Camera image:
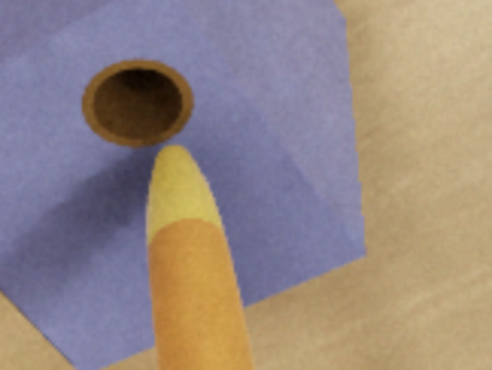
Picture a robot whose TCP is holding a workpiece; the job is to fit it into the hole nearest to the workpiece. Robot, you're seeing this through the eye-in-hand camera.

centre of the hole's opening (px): (137, 104)
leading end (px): (172, 156)
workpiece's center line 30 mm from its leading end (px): (199, 331)
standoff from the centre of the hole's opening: 3.1 mm
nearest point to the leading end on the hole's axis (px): (137, 121)
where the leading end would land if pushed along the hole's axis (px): (172, 139)

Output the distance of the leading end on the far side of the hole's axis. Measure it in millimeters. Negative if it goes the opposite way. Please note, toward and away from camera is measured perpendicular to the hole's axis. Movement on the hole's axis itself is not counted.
5.7

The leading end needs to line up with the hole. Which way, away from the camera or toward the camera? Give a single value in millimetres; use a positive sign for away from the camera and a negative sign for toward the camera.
-5.7

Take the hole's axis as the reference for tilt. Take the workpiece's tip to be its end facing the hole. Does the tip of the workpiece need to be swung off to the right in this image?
Yes.

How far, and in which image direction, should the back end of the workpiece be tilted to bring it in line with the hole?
5.4° to the left

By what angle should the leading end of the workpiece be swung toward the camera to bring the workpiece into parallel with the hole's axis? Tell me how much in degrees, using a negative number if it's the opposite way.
0.9
